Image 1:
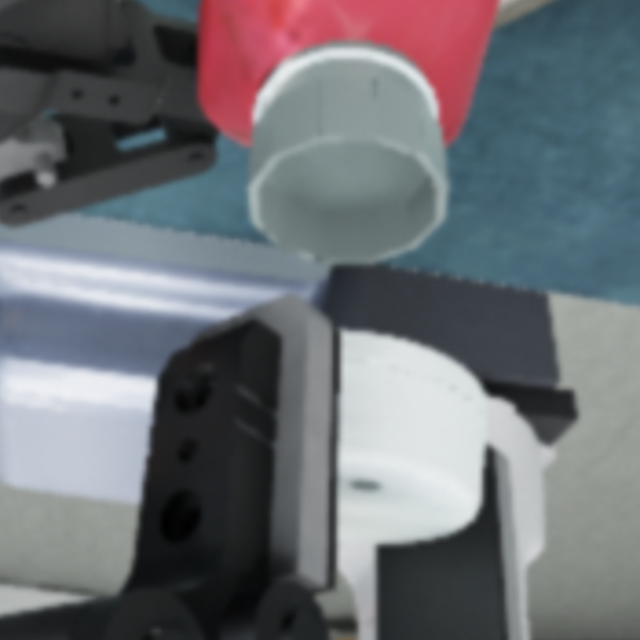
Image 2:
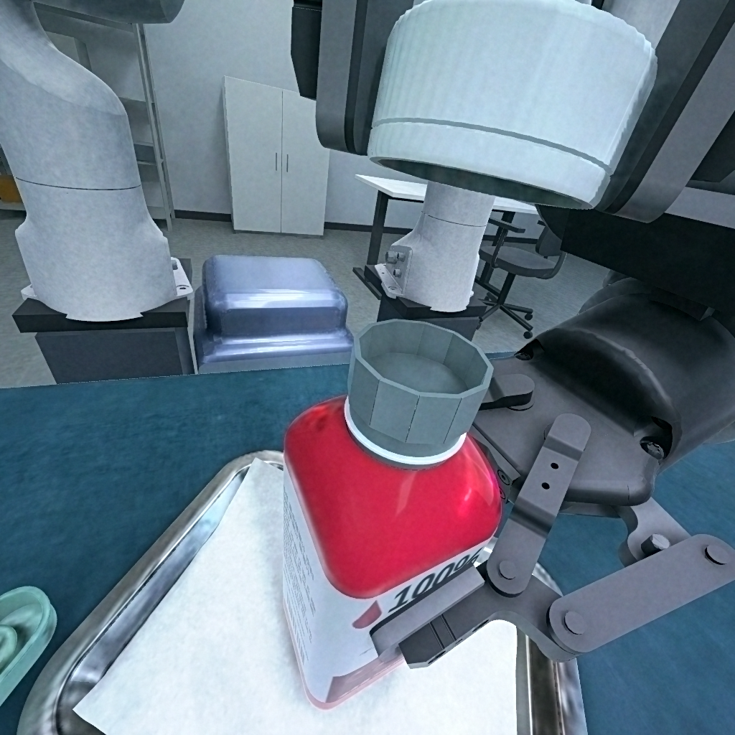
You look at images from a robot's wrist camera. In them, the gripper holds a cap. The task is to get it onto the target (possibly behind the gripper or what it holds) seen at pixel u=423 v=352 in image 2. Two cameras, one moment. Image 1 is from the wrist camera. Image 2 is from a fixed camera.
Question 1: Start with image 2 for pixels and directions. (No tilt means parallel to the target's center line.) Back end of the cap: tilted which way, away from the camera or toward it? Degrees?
Away from the camera, 8°
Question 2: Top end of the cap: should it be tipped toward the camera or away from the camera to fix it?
toward
